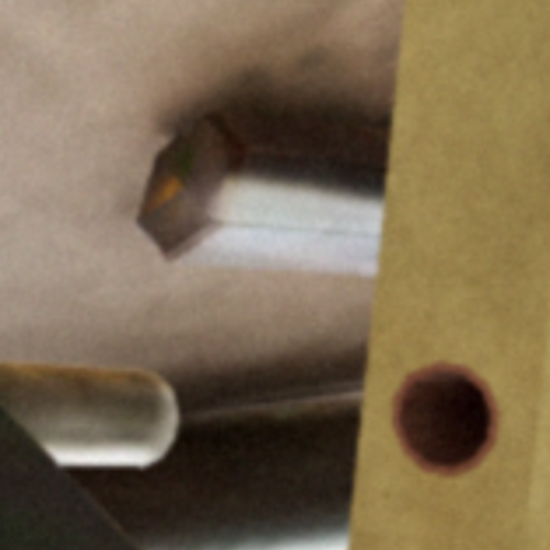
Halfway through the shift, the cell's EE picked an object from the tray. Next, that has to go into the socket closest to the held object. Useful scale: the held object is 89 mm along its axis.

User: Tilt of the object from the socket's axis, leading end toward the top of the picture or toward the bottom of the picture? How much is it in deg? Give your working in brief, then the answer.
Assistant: Leading end at (139, 417)
10 mm back along its center line: (12, 411)
If it were straight, that would be at (14, 417)
The difference has a component of 5.2 px toward the top of the picture
At about 18.82 px/mm, that's 5.2 / 18.82 = 0.3 mm
Its back end leans asin(0.3 / 10) = 2° that way, so its leading end points toward the bottom of the picture
So: Down, 2°
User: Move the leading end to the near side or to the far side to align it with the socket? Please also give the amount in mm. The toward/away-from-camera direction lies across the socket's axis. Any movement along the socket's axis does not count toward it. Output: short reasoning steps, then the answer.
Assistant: Leading end at (139, 417), socket at (444, 417)
Gap along the axis ≈ 27.3 mm
Pushed straight in, it lands at (419, 419)
Its miss has a component of 24.2 px to the far side
Scale that way ≈ 13.4 px/mm
Offset = 24.2 / 13.4 = 1.8 mm
So: Near side, 1.8 mm
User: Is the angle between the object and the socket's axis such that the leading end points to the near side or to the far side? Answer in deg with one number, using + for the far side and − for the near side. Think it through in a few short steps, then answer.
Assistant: Leading end at (139, 417)
10 mm back along its center line: (12, 411)
If it were straight, that would be at (14, 417)
The difference has a component of 1.9 px to the far side
At about 13.29 px/mm, that's 1.9 / 13.29 = 0.1 mm
Its back end leans asin(0.1 / 10) = 1° that way, so its leading end points to the near side
So: -1
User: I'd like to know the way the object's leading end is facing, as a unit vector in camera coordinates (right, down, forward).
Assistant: [0.78, 0.09, 0.62]
